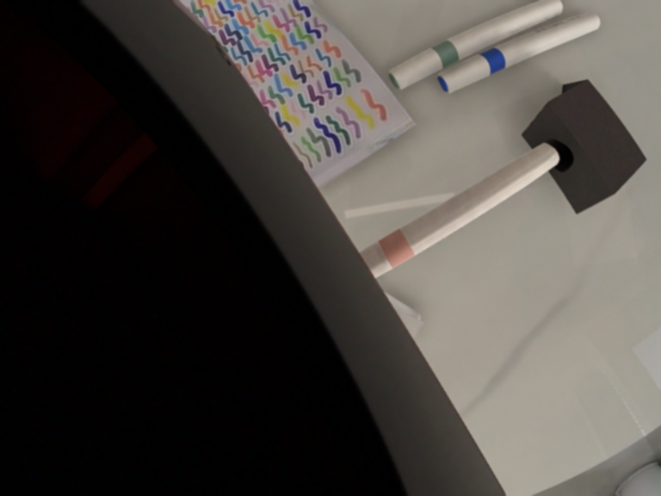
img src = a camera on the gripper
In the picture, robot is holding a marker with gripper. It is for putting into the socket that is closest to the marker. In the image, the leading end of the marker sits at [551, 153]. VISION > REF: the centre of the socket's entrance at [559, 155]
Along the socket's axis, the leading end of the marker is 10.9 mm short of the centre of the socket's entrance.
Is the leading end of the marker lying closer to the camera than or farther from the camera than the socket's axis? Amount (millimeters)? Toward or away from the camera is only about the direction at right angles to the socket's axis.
closer, 7.3 mm
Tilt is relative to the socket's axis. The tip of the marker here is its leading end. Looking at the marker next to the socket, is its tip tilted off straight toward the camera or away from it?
Its tip is tilted off toward the camera.
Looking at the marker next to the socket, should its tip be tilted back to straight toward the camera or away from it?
Its tip should be tilted back away from the camera.
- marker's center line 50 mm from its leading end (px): [473, 203]
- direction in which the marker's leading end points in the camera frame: [0.85, -0.50, -0.16]
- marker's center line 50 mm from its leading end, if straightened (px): [481, 201]
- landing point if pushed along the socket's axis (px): [563, 145]
